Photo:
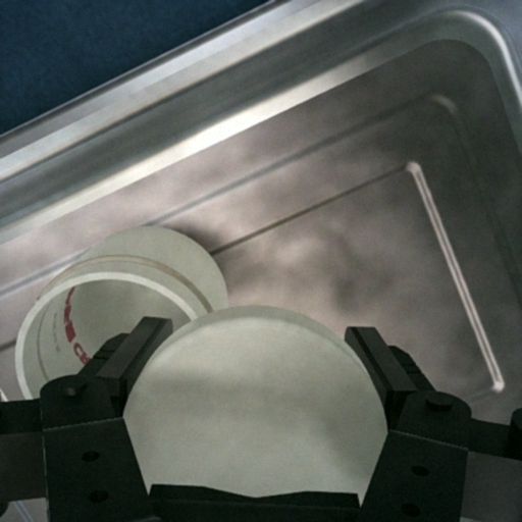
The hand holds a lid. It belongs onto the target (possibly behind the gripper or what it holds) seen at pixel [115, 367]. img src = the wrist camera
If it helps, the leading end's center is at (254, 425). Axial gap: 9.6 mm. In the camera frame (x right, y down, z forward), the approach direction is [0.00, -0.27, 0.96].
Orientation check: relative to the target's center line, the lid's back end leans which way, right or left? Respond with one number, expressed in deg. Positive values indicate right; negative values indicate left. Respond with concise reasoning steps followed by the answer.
Leading end at (254, 425)
10 mm back along its center line: (253, 448)
If it were straight, that would be at (254, 453)
The difference has a component of 1.6 px left
At about 5.04 px/mm, that's 1.6 / 5.04 = 0.3 mm
Its back end leans asin(0.3 / 10) = 2° that way, so its leading end points right
Answer: -2
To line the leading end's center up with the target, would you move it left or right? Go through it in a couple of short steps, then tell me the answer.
Leading end at (254, 425), target at (115, 367)
Gap along the axis ≈ 9.6 mm
Pushed straight on, it lands at (255, 403)
Its miss has a component of 143.8 px right
Scale that way ≈ 4.42 px/mm
Offset = 143.8 / 4.42 = 32.5 mm
Answer: Left
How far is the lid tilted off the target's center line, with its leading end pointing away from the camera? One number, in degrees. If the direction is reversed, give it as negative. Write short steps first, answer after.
Leading end at (254, 425)
10 mm back along its center line: (253, 448)
If it were straight, that would be at (254, 453)
The difference has a component of 4.5 px toward the camera
At about 4.49 px/mm, that's 4.5 / 4.49 = 1.0 mm
Its back end leans asin(1.0 / 10) = 6° that way, so its leading end points away from the camera
Answer: 6
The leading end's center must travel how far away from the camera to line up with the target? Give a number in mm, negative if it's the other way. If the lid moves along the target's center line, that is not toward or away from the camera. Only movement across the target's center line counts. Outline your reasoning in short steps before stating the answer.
Leading end at (254, 425), target at (115, 367)
Gap along the axis ≈ 9.6 mm
Pushed straight on, it lands at (255, 403)
Its miss has a component of 1.8 px away from the camera
Scale that way ≈ 3.99 px/mm
Offset = 1.8 / 3.99 = 0.5 mm
Answer: -0.5
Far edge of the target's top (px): (96, 453)
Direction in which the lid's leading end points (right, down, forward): [0.01, -0.17, 0.99]
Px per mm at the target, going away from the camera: 4.0
